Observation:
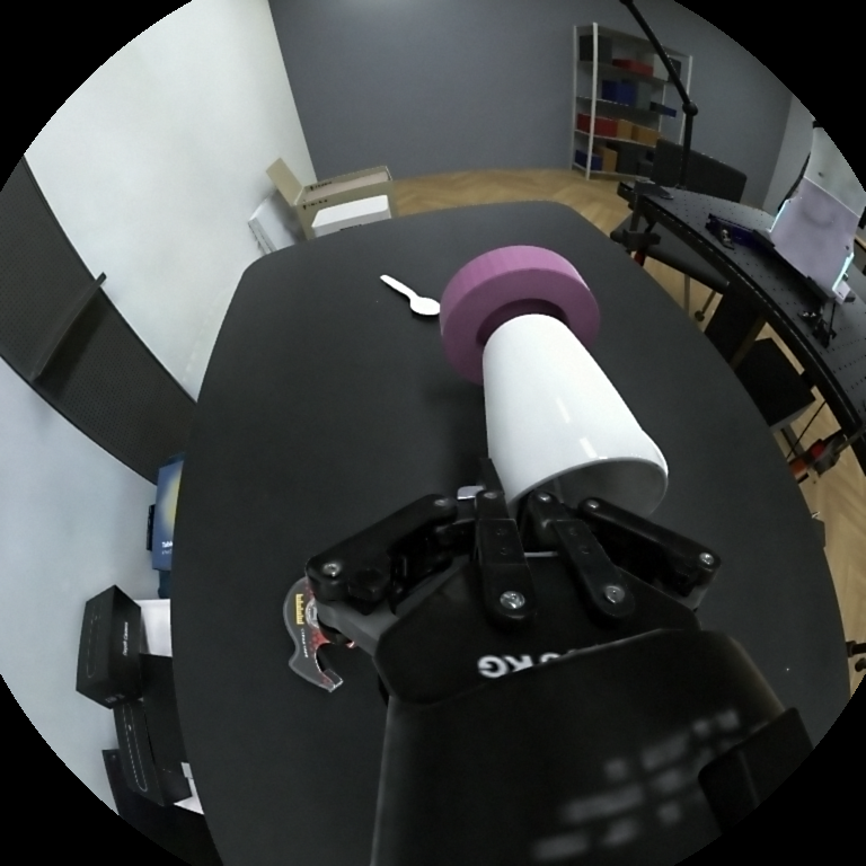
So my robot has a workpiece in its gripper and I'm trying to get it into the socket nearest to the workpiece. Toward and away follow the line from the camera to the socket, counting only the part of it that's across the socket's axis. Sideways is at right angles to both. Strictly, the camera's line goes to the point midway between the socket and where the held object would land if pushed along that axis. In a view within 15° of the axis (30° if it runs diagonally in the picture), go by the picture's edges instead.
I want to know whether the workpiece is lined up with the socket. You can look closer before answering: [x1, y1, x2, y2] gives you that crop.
[310, 190, 680, 560]
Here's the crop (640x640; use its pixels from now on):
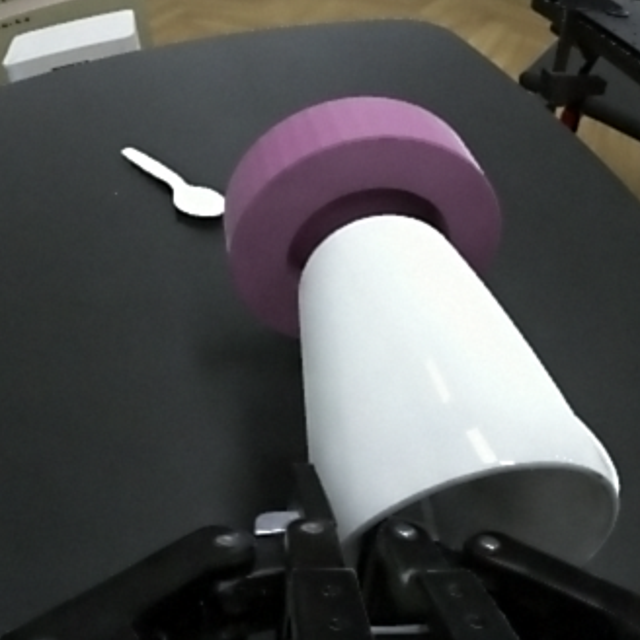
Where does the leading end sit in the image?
[380, 288]
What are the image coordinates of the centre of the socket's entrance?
[370, 256]
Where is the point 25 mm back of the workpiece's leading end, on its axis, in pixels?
[394, 324]
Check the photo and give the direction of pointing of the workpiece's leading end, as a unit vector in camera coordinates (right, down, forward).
[-0.01, -0.72, 0.69]
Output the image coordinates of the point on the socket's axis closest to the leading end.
[386, 303]
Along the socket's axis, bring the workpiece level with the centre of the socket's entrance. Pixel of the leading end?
[363, 241]
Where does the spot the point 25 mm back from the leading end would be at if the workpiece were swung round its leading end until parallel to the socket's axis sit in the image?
[395, 334]
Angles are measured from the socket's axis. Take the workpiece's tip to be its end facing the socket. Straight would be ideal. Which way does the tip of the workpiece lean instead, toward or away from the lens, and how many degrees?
Away from the lens, 12°
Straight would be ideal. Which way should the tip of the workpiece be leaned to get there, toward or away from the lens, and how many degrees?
Toward the lens, 12°
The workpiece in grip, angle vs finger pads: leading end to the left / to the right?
Left
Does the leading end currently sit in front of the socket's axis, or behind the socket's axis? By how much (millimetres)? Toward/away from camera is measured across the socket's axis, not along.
10.3 mm in front
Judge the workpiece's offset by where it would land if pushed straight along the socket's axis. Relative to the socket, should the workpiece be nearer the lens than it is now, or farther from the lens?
Farther
